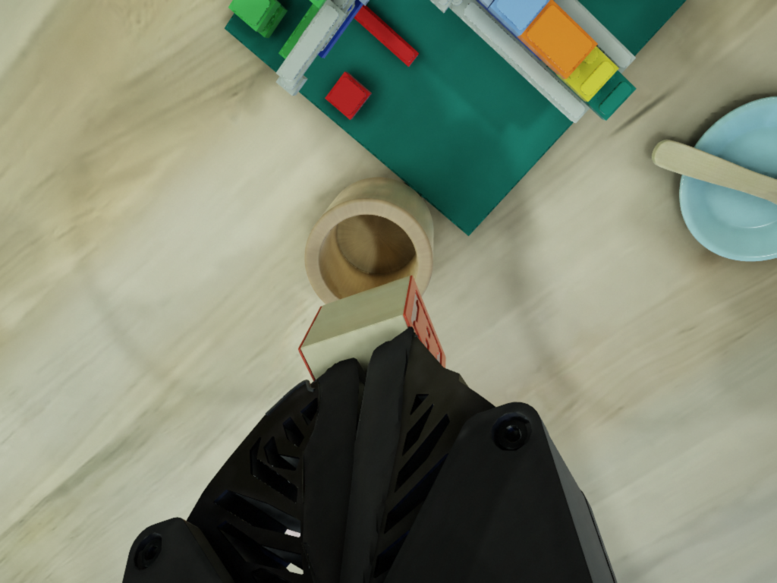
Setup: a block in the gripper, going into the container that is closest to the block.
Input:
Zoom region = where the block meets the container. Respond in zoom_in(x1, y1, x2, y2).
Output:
zoom_in(230, 130, 530, 430)
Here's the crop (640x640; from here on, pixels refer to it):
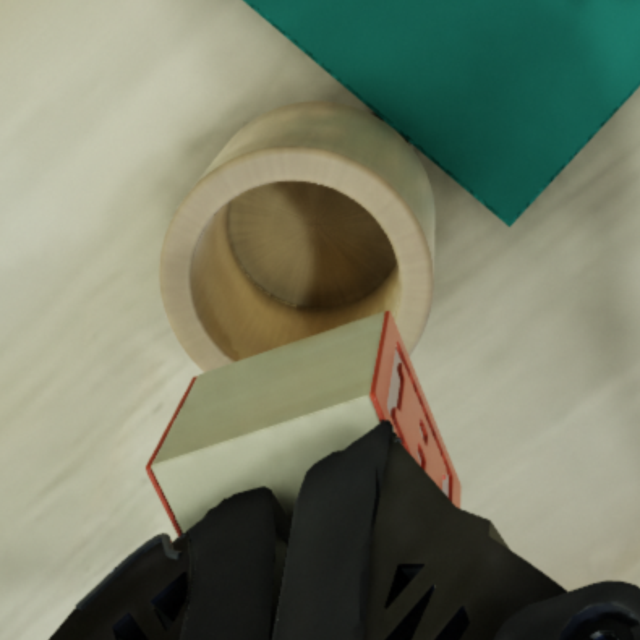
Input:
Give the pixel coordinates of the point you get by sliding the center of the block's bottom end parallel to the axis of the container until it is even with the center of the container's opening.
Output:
[363, 259]
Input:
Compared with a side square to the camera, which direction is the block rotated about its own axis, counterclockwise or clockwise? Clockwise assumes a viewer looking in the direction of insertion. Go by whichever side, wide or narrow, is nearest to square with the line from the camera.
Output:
Counterclockwise
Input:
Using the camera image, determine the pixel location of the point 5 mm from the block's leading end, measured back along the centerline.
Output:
[324, 446]
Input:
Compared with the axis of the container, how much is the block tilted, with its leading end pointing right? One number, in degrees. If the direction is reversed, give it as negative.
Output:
1
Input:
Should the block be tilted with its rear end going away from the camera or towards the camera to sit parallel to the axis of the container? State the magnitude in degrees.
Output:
2 degrees towards
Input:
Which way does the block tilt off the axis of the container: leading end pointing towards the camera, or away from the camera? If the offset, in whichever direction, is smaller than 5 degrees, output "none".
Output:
none
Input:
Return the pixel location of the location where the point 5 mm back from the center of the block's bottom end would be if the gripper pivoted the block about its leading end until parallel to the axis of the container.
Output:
[325, 445]
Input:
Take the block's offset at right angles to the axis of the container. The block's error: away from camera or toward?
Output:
Toward the camera.
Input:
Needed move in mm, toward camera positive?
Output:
-9.5 mm
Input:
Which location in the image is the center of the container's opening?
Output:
[294, 284]
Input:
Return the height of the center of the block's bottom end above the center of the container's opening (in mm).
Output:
86.8
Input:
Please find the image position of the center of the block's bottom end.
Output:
[328, 430]
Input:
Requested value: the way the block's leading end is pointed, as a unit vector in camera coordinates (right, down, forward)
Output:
[0.10, -0.37, 0.92]
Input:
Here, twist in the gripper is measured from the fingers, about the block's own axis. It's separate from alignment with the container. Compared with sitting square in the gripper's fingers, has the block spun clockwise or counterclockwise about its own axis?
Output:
Clockwise
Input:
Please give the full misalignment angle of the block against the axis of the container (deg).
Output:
2
